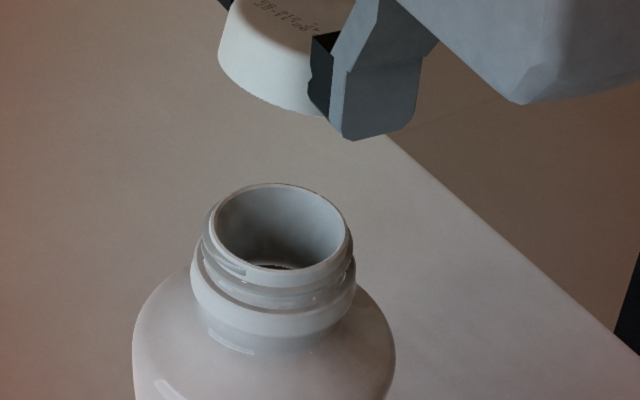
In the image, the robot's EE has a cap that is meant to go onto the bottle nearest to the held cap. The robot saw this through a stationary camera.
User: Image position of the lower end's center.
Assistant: (302, 75)

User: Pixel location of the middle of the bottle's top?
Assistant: (279, 225)

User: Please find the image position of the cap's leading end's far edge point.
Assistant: (304, 39)

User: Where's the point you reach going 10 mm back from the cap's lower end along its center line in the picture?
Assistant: (313, 35)

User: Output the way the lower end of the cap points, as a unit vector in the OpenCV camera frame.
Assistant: [-0.26, 0.83, 0.49]

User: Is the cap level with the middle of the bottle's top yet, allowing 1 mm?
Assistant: no

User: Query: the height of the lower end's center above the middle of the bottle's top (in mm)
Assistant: 41.0

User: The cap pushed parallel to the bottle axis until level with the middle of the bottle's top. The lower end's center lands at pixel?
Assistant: (285, 216)

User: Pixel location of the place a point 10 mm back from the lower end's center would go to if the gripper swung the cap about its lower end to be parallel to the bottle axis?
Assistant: (306, 37)

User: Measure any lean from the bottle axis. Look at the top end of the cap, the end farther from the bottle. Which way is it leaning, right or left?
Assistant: Right

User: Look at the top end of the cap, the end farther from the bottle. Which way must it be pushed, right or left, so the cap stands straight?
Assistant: Left

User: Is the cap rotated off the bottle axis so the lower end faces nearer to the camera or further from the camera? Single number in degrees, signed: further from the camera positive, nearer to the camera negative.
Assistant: -10

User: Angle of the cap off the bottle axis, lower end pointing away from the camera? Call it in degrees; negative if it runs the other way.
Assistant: -10

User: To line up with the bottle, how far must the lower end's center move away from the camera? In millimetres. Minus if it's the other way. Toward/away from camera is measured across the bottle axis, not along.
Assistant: -3.8

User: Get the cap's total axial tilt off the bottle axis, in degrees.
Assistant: 13
